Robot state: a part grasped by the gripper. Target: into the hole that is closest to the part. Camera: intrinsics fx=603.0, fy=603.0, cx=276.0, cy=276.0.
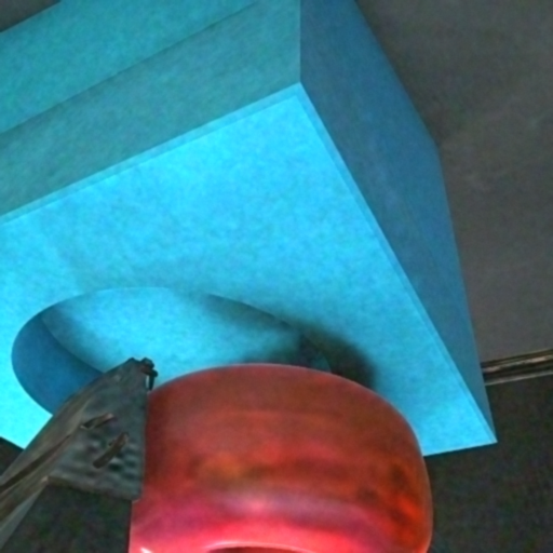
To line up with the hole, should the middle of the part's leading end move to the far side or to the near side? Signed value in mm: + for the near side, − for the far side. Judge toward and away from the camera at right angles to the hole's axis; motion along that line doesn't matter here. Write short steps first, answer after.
Leading end at [268, 430], hole at [175, 387]
Gap along the axis ≈ 6.9 mm
Pushed straight in, it lands at [269, 399]
Its miss has a component of 4.6 px to the far side
Scale that way ≈ 2.48 px/mm
Offset = 4.6 / 2.48 = 1.9 mm
Final answer: 1.9
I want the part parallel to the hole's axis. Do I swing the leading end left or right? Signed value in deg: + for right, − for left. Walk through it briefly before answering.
Leading end at [268, 430]
20 mm back along its center line: [262, 535]
If it were straight, that would be at [264, 536]
The difference has a component of 1.8 px left
At about 5.73 px/mm, that's 1.8 / 5.73 = 0.3 mm
Its tail end leans asin(0.3 / 20) = 1° that way, so its leading end points right
Final answer: -1
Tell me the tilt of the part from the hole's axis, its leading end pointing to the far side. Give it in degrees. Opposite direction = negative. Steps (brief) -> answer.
If it were straight, the part would be seen about 64° from end-on
It's seen about 63° from end-on
Its tail end leans 64 - 63 = 1° to the near side, so its leading end points to the far side
Final answer: 1
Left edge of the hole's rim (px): [14, 374]
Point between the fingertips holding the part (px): [273, 434]
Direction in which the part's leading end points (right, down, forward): [0.04, -0.74, 0.67]
